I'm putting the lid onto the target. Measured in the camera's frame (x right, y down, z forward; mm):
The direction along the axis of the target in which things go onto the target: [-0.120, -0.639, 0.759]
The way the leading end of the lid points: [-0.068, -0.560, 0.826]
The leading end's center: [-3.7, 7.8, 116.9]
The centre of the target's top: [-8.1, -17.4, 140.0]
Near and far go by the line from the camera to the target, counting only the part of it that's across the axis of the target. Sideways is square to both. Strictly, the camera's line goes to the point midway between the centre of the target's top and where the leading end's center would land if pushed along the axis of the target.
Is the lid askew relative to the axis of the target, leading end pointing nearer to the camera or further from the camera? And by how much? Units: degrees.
6° further
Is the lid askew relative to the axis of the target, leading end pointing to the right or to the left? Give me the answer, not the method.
right
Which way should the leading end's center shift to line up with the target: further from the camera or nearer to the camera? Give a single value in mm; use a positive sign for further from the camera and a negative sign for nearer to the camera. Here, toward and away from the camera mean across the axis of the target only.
-4.4
